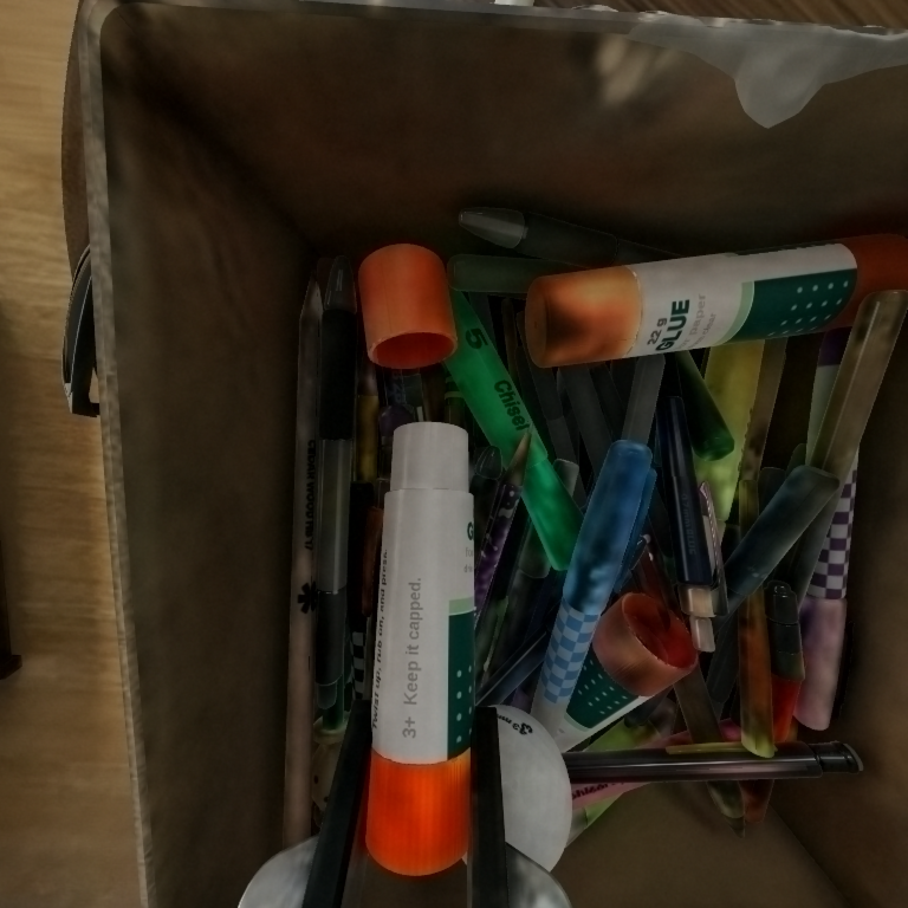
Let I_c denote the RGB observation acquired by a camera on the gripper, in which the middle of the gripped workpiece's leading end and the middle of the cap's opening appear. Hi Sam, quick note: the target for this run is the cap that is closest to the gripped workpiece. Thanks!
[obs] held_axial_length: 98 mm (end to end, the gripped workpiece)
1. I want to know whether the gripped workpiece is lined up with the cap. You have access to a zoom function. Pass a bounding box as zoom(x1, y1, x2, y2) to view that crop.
zoom(140, 220, 700, 780)
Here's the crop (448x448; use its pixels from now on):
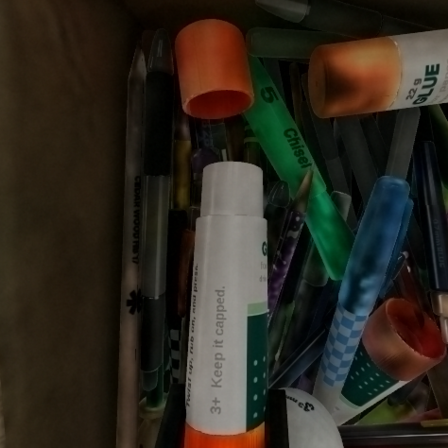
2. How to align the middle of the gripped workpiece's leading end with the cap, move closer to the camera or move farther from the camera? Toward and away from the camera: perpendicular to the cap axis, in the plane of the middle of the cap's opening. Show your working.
Leading end at (233, 172), cap at (219, 105)
Gap along the axis ≈ 23.5 mm
Pushed straight in, it lands at (224, 115)
Its miss has a component of 10.4 px farther from the camera
Scale that way ≈ 1.02 px/mm
Offset = 10.4 / 1.02 = 10.2 mm
So: Closer
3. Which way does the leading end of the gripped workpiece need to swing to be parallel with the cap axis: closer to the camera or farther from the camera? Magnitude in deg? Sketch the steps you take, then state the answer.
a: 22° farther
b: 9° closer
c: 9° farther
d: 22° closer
If it were straight, the gripped workpiece would be seen about 80° from end-on
It's seen about 71° from end-on
Its tail end leans 80 - 71 = 9° closer to the camera, so its leading end points farther from the camera
So: b
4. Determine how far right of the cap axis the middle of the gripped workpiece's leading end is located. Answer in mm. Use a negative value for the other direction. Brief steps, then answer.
Leading end at (233, 172), cap at (219, 105)
Gap along the axis ≈ 23.5 mm
Pushed straight in, it lands at (224, 115)
Its miss has a component of 3.6 px right
Scale that way ≈ 2.6 px/mm
Offset = 3.6 / 2.6 = 1.4 mm
So: 1.4
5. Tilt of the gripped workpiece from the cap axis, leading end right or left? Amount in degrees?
10° right
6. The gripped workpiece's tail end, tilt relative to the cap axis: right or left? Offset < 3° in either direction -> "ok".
Left
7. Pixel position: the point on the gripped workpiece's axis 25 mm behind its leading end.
(231, 236)
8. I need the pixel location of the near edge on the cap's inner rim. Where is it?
(216, 90)
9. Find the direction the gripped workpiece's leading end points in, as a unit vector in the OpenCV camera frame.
[0.01, -0.96, 0.27]
